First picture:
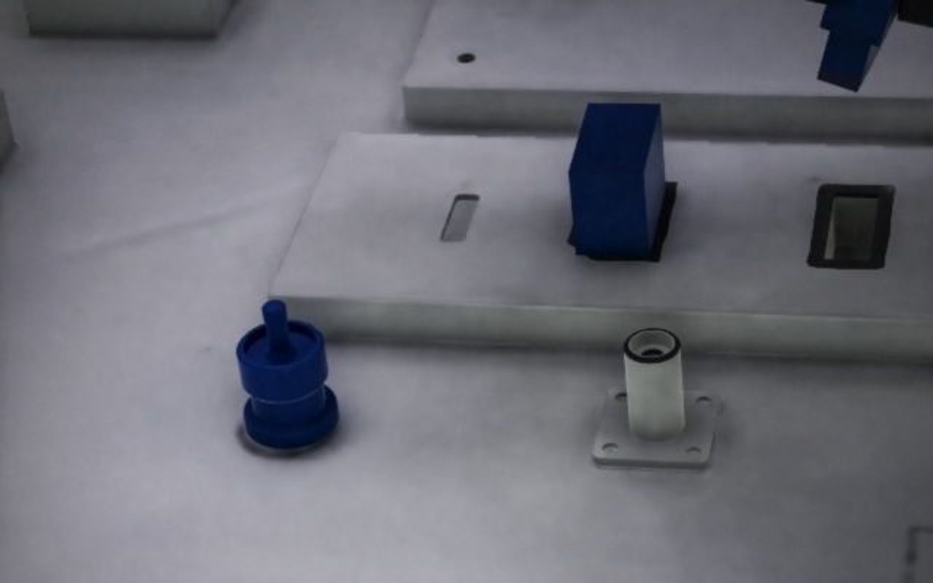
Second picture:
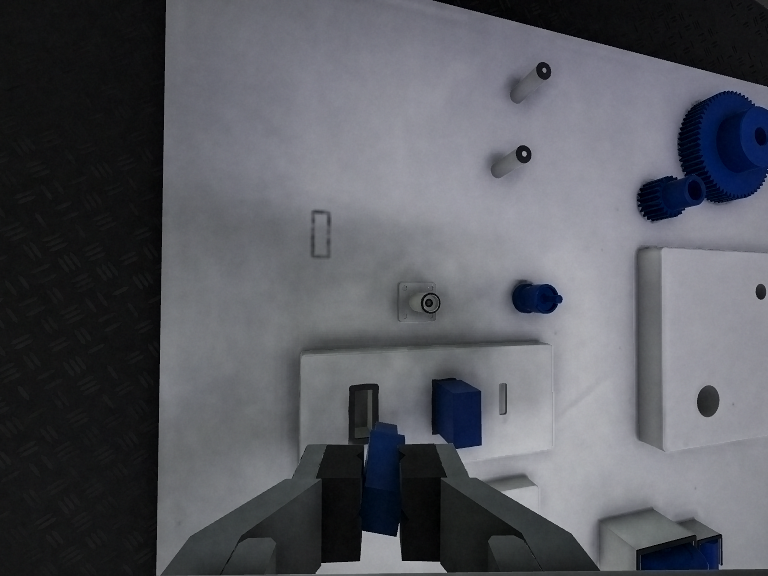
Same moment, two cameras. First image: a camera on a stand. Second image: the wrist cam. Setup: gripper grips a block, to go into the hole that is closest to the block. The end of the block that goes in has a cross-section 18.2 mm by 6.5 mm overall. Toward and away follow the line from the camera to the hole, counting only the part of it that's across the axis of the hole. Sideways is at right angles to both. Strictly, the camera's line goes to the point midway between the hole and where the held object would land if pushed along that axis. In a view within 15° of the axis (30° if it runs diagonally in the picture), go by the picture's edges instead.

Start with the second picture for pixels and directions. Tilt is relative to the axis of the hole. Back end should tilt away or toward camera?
away

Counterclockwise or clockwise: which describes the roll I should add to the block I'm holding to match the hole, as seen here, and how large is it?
Counterclockwise, 10°.

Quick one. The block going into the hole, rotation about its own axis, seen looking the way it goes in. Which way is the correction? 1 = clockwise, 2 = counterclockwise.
2

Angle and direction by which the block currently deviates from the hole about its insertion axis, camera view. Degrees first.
10° clockwise

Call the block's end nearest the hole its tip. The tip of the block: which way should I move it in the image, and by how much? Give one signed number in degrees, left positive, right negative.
13°

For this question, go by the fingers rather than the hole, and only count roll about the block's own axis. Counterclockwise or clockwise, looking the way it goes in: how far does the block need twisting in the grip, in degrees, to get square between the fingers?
counterclockwise, 10 degrees

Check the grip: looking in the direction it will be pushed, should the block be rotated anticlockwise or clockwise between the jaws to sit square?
It should be rotated anticlockwise between the jaws.
